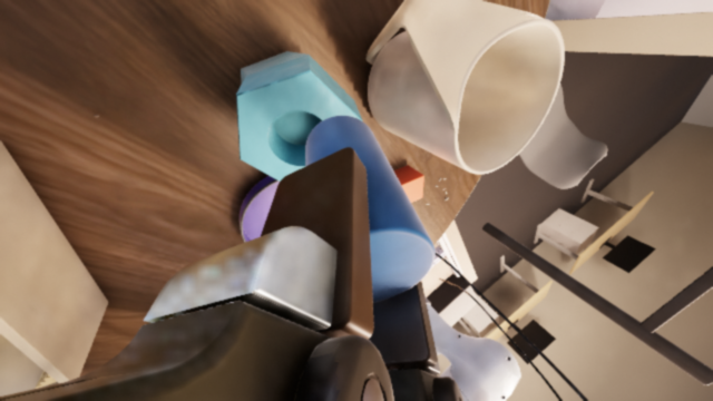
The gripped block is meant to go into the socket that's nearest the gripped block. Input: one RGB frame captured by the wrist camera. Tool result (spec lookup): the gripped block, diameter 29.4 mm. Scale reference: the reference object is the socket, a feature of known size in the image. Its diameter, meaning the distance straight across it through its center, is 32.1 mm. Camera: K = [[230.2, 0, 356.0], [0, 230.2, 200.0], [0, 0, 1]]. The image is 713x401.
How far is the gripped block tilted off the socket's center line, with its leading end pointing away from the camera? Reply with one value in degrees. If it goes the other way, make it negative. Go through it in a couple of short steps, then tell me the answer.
If it were straight, the gripped block would be seen about 32° from end-on
It's seen about 29° from end-on
Its back end leans 32 - 29 = 3° nearer to the camera, so its leading end points further from the camera
So: +3

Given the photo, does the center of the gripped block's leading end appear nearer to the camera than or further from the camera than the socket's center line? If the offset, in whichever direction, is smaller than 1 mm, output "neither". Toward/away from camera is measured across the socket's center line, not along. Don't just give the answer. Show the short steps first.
Leading end at (341, 149), socket at (300, 140)
Gap along the axis ≈ 27.2 mm
Pushed straight in, it lands at (334, 120)
Its miss has a component of 18.5 px nearer to the camera
Scale that way ≈ 1.82 px/mm
Offset = 18.5 / 1.82 = 10.2 mm
So: nearer

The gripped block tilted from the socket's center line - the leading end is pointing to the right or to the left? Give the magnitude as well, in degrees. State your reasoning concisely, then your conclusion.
Leading end at (341, 149)
50 mm back along its center line: (366, 242)
If it were straight, that would be at (363, 250)
The difference has a component of 1.8 px to the right
At about 3.77 px/mm, that's 1.8 / 3.77 = 0.5 mm
Its back end leans asin(0.5 / 50) = 1° that way, so its leading end points to the left
So: 1° left

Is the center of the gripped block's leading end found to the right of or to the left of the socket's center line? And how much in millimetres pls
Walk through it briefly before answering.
Leading end at (341, 149), socket at (300, 140)
Gap along the axis ≈ 27.2 mm
Pushed straight in, it lands at (334, 120)
Its miss has a component of 36.4 px to the right
Scale that way ≈ 1.97 px/mm
Offset = 36.4 / 1.97 = 18.5 mm
So: 18.5 mm right
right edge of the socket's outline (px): (331, 139)
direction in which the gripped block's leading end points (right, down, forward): [-0.18, -0.64, 0.75]
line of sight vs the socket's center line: 30°
